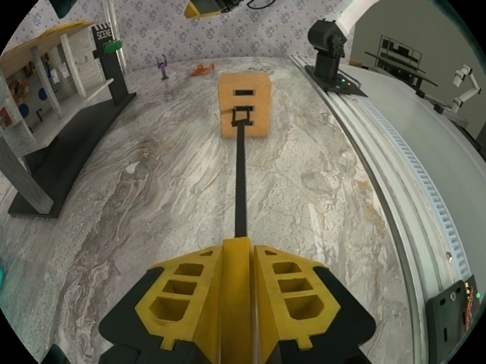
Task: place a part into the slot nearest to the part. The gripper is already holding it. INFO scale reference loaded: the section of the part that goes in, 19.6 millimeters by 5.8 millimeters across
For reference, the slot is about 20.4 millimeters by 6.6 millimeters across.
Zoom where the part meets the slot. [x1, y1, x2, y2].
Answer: [190, 70, 290, 170]
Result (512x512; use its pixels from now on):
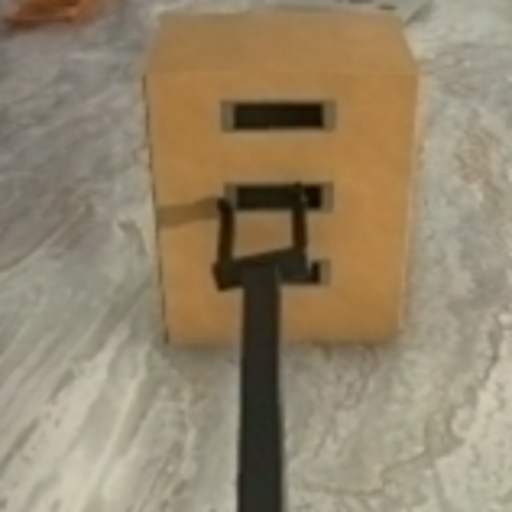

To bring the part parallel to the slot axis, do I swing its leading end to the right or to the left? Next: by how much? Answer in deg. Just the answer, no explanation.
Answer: 0.0 degrees

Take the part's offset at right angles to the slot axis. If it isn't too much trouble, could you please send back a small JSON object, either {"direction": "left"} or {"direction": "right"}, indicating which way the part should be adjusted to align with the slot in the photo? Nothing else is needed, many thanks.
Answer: {"direction": "right"}

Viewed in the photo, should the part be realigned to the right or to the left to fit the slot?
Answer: Right

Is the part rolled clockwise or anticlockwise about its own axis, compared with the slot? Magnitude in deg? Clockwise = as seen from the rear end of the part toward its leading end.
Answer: 12.1 degrees anticlockwise

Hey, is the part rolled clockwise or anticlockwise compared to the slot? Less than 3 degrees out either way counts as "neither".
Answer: anticlockwise

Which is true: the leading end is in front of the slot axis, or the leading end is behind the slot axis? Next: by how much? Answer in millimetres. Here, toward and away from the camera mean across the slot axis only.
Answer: 0.1 mm behind

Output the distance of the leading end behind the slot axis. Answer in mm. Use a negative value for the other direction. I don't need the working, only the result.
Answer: 0.1

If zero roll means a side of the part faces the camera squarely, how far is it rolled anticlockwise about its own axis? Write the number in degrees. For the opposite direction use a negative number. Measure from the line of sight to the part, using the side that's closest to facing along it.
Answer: 13.0

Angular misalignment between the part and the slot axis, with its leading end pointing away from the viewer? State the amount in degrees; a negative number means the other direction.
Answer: 0.7
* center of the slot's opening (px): (278, 197)
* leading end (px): (261, 199)
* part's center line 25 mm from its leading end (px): (261, 251)
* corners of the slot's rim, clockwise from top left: (234, 185), (323, 185), (322, 209), (234, 210)
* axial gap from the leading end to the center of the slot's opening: 0.5 mm
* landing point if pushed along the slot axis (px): (261, 198)
